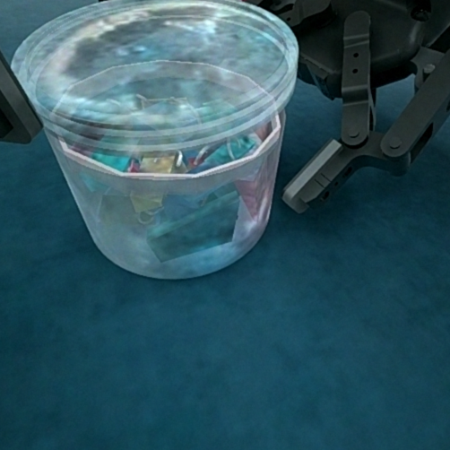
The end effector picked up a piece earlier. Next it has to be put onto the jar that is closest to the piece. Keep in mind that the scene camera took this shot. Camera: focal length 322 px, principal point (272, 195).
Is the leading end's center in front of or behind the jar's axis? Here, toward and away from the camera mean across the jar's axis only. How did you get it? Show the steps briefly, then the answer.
Leading end at (170, 71), jar at (174, 106)
Gap along the axis ≈ 14.4 mm
Pushed straight on, it lands at (174, 104)
Its miss has a component of 2.3 px away from the viewer
Scale that way ≈ 1.2 px/mm
Offset = 2.3 / 1.2 = 1.9 mm
So: behind
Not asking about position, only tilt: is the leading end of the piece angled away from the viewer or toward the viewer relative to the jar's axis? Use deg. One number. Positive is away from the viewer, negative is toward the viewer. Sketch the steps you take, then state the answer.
Leading end at (170, 71)
10 mm back along its center line: (165, 47)
If it were straight, that would be at (168, 46)
The difference has a component of 0.6 px toward the viewer
At about 1.05 px/mm, that's 0.6 / 1.05 = 0.6 mm
Its tail end leans asin(0.6 / 10) = 3° that way, so its leading end points away from the viewer
So: 3
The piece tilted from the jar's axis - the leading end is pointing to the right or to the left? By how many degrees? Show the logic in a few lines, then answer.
Leading end at (170, 71)
10 mm back along its center line: (165, 47)
If it were straight, that would be at (168, 46)
The difference has a component of 2.9 px to the left
At about 2.74 px/mm, that's 2.9 / 2.74 = 1.1 mm
Its tail end leans asin(1.1 / 10) = 6° that way, so its leading end points to the right
So: right, 6°
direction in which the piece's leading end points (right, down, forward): [-0.03, 0.65, 0.76]
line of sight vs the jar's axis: 60°
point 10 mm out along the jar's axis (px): (172, 84)
